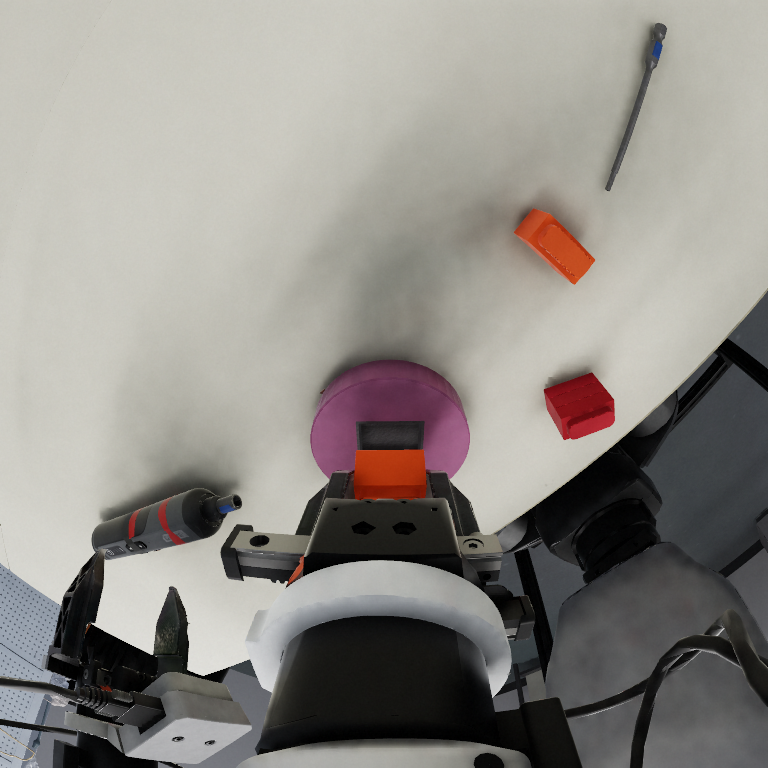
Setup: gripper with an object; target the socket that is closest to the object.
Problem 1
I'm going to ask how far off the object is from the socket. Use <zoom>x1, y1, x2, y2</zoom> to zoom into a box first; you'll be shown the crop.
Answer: <zoom>340, 360, 500, 520</zoom>
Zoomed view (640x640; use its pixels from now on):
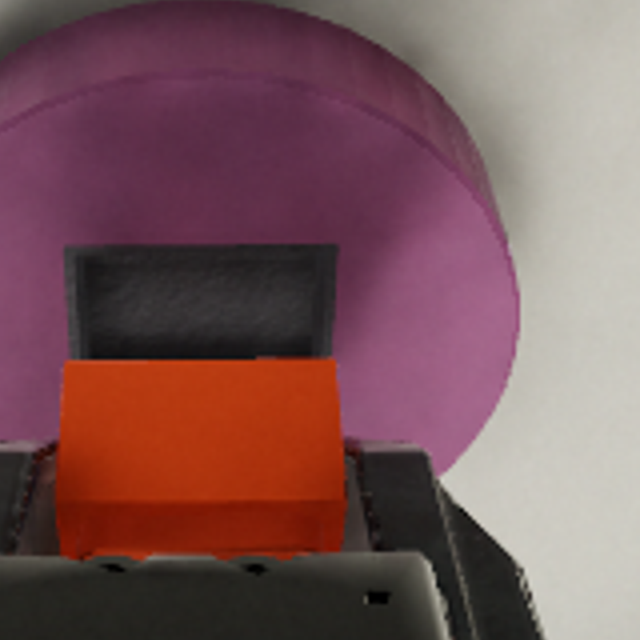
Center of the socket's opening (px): (201, 350)
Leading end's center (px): (200, 441)
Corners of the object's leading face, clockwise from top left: (63, 359), (336, 357), (321, 512), (80, 514)
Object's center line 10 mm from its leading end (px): (200, 508)
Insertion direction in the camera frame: [0.00, -0.52, 0.86]
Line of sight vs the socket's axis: 40°
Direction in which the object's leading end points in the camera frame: [0.01, -0.64, 0.77]
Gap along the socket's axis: 20.1 mm
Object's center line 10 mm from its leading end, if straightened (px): (201, 500)
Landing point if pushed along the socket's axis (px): (199, 336)
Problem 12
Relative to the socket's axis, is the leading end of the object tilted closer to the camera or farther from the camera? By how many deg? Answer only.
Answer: 9° closer
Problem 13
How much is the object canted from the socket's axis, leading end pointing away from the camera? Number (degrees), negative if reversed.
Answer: -9
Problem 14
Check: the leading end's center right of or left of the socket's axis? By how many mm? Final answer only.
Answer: 0.2 mm left
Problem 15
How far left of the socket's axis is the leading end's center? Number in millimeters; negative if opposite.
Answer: 0.2
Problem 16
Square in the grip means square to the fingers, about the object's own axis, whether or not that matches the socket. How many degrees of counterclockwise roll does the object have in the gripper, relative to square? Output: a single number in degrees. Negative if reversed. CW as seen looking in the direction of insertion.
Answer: -1
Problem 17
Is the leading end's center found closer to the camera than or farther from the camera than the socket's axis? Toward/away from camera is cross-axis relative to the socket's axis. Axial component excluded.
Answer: Closer
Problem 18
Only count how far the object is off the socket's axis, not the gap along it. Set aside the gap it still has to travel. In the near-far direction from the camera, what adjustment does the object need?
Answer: Move it farther from the camera.
